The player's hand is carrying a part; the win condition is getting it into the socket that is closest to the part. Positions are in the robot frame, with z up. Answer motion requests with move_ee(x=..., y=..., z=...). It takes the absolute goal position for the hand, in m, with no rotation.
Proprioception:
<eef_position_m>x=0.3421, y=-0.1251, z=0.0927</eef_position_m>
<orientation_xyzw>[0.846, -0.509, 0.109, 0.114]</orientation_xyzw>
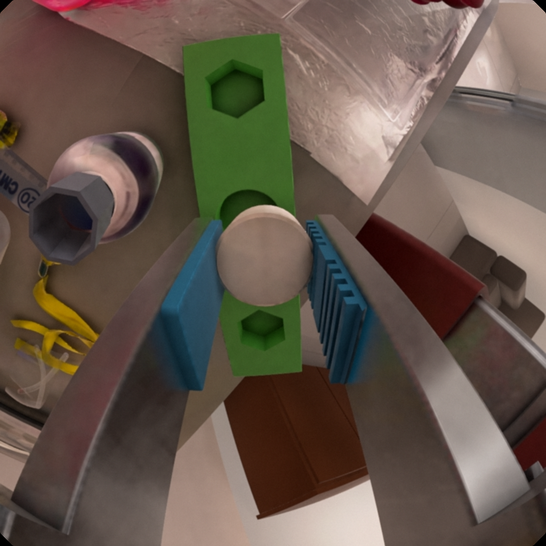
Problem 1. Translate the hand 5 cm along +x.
move_ee(x=0.3921, y=-0.1251, z=0.0927)
